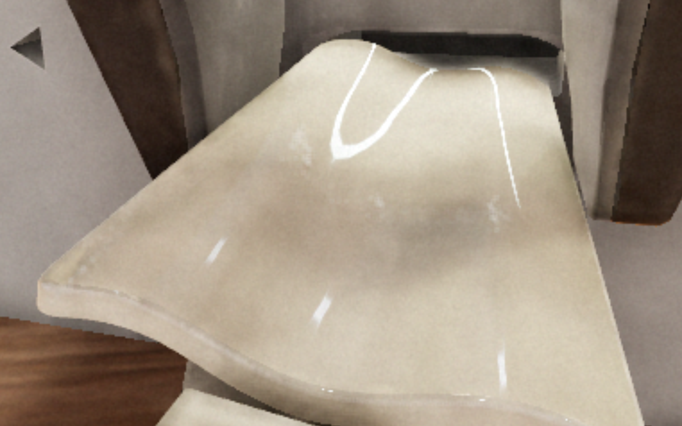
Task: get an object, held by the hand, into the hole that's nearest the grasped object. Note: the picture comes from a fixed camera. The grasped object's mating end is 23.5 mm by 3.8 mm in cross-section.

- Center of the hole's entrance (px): (435,62)
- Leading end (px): (432,67)
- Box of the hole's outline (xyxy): [318, 30, 565, 98]
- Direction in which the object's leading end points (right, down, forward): [0.25, -0.29, 0.92]
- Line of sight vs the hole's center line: 13.9 degrees

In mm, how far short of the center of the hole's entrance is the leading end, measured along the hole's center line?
Unclear when looking along the axis: roughly 0 to 6 mm. A look from the side would settle it.
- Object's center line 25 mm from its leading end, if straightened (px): (384,136)
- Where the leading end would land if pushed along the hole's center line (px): (435,63)

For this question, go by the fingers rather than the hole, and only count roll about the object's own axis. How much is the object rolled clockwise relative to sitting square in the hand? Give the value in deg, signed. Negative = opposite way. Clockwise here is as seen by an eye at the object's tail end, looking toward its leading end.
+10.1

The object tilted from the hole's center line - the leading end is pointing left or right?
Left

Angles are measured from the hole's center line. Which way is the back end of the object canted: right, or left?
It's canted right.

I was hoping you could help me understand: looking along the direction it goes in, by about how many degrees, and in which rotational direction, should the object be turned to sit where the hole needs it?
9.8° counterclockwise

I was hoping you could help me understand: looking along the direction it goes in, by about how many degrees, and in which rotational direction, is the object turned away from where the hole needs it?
9.8° clockwise

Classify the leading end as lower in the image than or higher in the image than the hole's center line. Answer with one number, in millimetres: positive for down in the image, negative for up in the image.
0

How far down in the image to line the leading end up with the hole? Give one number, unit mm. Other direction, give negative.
0
